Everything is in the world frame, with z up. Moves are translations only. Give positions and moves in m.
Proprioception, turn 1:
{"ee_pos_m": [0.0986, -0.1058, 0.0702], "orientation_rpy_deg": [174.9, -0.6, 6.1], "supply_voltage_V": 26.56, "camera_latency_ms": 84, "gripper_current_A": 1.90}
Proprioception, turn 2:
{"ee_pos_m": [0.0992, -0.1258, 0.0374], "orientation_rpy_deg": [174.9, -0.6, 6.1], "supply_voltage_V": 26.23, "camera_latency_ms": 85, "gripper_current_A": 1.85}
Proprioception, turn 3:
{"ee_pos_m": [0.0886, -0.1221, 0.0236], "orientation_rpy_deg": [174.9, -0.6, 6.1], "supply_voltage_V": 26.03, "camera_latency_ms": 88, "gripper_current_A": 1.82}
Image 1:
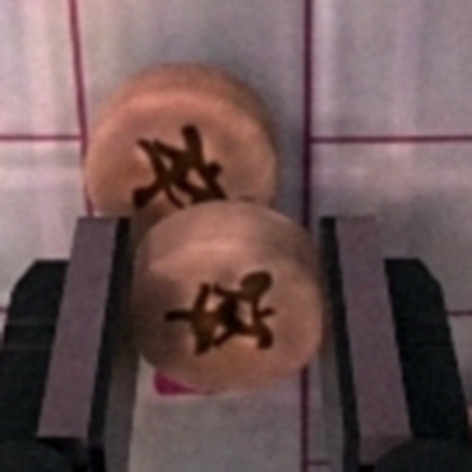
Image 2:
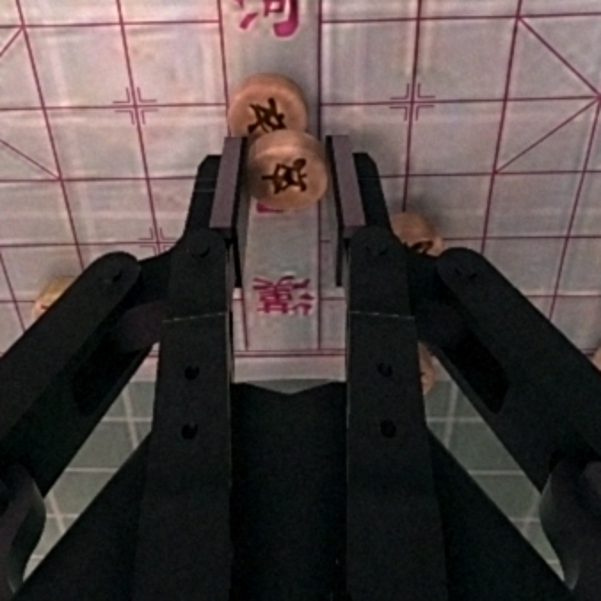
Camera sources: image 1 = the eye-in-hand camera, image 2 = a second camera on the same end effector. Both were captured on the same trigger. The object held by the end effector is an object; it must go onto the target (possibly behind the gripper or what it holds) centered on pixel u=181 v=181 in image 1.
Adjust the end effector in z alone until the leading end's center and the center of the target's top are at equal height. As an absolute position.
[0.0886, -0.1221, 0.0206]
